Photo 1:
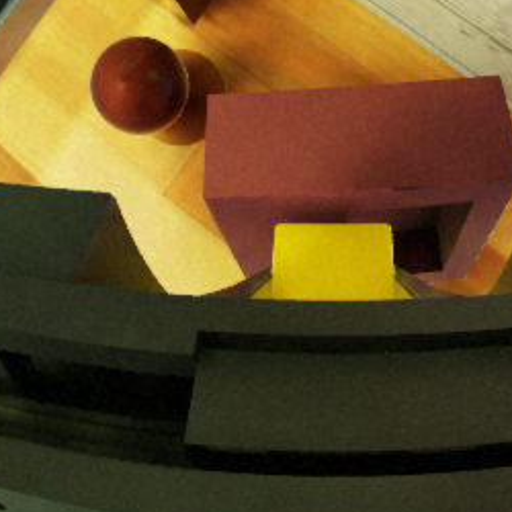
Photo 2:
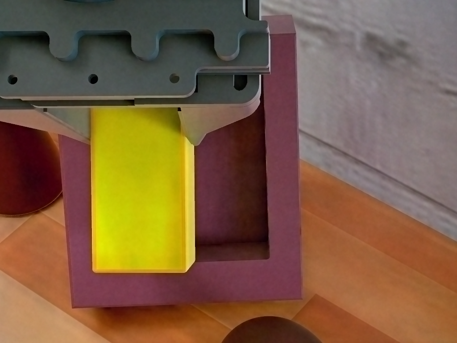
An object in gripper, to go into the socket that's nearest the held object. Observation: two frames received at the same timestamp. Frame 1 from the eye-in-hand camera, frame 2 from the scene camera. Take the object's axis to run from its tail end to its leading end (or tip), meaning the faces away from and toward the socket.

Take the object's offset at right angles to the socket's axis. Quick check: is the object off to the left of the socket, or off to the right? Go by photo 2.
It's off to the left.
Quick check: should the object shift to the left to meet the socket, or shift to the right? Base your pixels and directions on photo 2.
It should shift to the right.
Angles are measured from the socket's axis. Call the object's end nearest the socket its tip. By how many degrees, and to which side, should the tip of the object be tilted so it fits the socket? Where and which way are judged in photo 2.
5.5° to the left
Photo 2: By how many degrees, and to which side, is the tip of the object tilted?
5.5° to the right
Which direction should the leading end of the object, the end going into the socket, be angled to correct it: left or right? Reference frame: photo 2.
left
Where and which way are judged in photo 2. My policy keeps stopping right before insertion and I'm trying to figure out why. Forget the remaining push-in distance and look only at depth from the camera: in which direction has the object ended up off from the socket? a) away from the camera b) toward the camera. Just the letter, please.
b
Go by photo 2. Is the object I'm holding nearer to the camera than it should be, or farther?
It's nearer than it should be.
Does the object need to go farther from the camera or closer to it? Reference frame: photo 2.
Farther from the camera, by 1.5 mm.
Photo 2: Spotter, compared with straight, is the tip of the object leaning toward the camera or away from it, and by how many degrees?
Away from the camera, 14.3°
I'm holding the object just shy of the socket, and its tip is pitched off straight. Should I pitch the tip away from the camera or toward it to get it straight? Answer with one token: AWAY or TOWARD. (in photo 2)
TOWARD
